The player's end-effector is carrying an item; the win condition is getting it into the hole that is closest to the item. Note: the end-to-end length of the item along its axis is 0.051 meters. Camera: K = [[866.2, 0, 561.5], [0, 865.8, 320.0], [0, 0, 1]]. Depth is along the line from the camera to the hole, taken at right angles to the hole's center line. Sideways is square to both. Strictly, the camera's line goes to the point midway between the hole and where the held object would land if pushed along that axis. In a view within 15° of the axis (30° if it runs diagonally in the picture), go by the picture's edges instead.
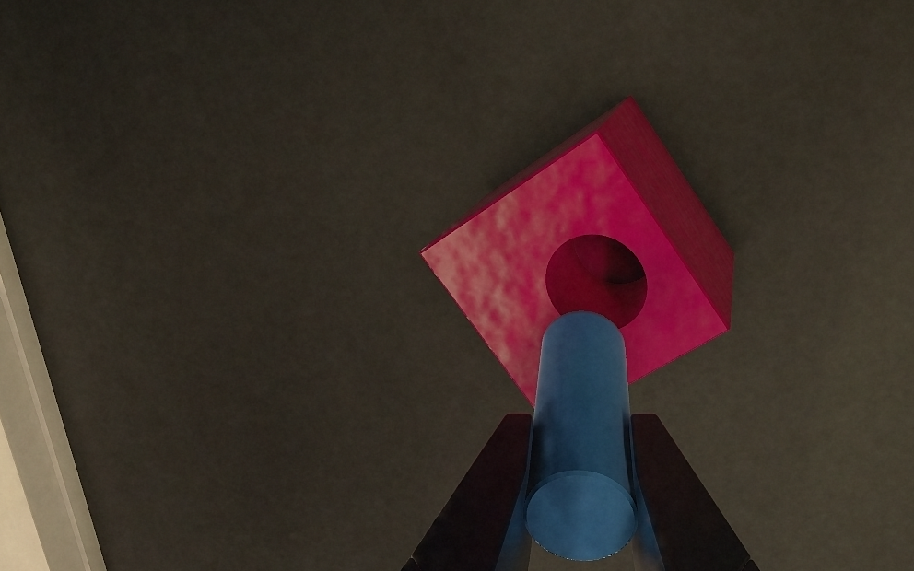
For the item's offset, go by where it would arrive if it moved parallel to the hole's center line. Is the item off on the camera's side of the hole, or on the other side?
the other side
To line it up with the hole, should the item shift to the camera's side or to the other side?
the camera's side
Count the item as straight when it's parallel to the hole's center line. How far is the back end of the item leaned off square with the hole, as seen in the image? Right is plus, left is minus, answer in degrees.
11°
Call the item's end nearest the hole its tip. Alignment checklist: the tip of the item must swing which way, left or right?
right
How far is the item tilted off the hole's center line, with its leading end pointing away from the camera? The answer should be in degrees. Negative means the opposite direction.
-1
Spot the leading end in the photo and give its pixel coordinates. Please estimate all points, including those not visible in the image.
[583, 347]
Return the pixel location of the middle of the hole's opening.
[595, 284]
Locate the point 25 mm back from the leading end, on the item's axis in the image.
[581, 418]
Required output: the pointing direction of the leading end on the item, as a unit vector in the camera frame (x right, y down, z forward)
[0.03, -0.45, 0.89]
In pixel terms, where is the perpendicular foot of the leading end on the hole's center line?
[586, 303]
